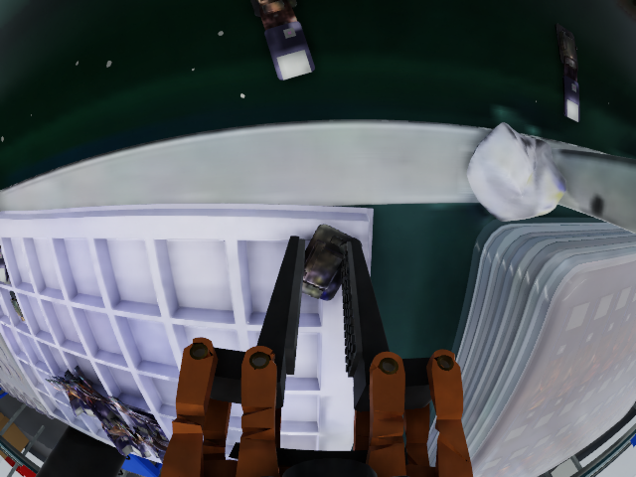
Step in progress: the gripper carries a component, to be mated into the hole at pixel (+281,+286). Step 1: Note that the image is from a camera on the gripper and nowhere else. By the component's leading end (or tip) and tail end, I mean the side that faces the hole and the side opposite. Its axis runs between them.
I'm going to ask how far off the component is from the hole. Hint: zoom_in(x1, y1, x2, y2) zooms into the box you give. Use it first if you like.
zoom_in(200, 130, 510, 440)
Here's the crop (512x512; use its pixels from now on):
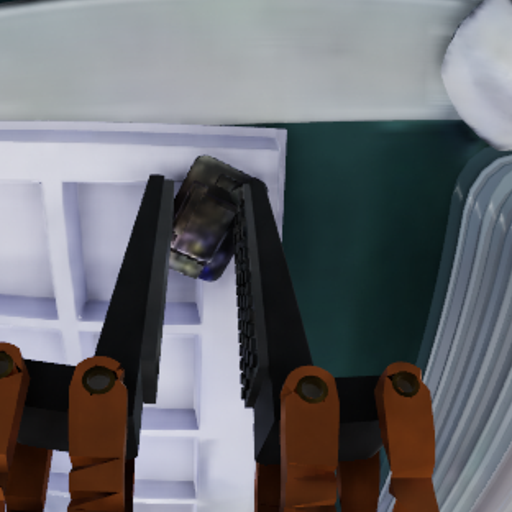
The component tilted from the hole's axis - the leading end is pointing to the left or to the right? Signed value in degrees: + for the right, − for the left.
0.9
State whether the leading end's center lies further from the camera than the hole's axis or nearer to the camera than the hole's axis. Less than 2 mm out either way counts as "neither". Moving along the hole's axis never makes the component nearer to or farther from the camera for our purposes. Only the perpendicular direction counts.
Nearer
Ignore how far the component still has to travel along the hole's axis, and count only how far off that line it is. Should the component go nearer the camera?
No
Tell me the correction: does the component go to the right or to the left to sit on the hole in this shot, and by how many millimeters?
To the left, 23 millimeters
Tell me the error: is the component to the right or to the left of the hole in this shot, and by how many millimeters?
To the right, 23 millimeters
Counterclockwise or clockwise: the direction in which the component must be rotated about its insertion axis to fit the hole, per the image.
counterclockwise
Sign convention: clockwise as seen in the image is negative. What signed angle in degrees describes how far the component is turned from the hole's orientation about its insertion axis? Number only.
-25.8
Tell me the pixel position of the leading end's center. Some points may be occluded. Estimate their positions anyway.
[208, 220]
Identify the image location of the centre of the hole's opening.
[134, 258]
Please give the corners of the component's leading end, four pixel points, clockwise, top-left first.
[199, 149], [272, 185], [215, 283], [146, 253]
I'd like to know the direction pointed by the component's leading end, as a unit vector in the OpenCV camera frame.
[0.00, -0.28, 0.96]
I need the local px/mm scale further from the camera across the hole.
2.6
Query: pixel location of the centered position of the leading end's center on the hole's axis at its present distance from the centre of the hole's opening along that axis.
[134, 261]
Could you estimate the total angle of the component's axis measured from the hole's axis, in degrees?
1.4°
